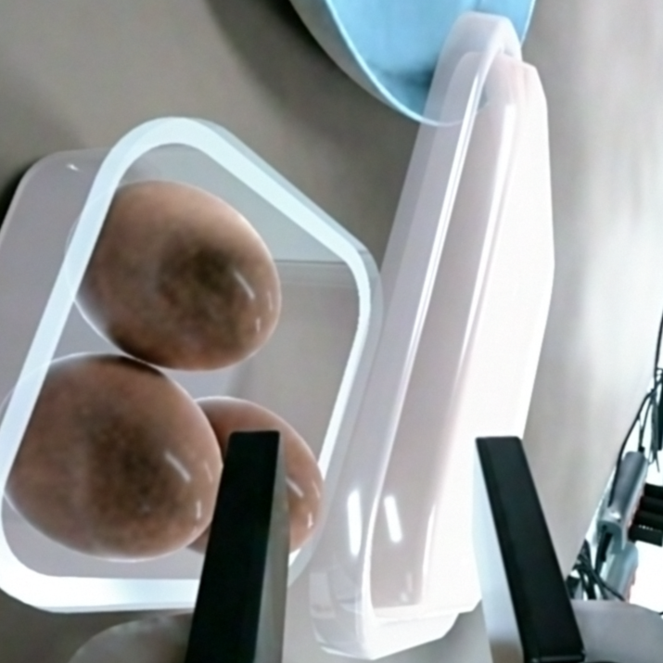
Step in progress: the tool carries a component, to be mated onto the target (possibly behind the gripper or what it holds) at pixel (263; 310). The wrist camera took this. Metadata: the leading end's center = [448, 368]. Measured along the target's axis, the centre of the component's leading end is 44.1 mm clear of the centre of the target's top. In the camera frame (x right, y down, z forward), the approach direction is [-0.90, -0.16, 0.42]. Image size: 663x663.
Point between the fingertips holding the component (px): [380, 491]
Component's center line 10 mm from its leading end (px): [498, 377]
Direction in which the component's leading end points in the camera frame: [-0.97, -0.17, 0.20]
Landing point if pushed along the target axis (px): [266, 334]
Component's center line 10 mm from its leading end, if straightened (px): [495, 376]

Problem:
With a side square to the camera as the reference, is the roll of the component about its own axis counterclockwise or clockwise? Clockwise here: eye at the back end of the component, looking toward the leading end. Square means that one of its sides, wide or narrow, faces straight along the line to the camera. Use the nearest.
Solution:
Clockwise

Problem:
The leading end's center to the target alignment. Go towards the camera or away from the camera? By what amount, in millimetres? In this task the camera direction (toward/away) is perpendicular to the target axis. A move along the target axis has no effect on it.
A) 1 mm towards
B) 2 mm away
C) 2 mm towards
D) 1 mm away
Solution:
C

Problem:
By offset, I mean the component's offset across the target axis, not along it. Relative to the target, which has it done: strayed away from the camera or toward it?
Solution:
away

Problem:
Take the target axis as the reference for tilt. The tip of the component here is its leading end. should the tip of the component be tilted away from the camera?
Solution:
yes

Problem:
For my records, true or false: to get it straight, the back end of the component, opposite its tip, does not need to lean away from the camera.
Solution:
True
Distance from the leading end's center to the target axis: 6 mm
